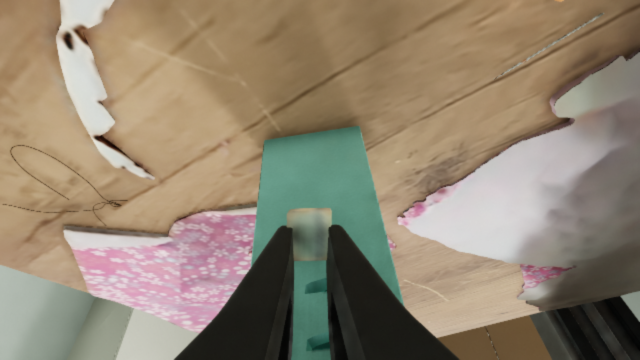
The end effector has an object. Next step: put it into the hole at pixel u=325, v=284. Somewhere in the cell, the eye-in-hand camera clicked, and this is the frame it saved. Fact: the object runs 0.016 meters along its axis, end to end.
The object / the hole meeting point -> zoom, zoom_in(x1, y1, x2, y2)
zoom_in(220, 150, 430, 360)
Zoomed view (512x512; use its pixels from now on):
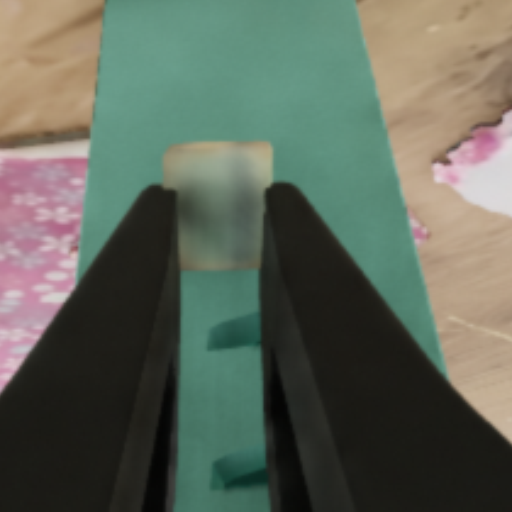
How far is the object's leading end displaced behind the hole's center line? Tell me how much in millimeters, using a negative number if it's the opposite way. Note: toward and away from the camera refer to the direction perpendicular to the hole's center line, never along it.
-9.5
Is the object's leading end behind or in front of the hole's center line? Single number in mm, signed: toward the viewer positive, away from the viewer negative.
9.5
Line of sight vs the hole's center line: 26 degrees
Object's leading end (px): (217, 266)
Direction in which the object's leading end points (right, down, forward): [-0.02, 0.84, 0.55]
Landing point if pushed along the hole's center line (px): (260, 396)
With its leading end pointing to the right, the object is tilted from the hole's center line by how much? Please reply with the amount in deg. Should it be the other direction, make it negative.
-12
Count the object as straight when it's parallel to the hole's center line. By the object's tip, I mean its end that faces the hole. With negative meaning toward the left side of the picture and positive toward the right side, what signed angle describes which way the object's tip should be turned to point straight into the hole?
+12°
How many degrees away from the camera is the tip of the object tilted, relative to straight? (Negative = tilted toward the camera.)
-10°
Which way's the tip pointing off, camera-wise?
Toward the camera.
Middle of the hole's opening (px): (256, 328)
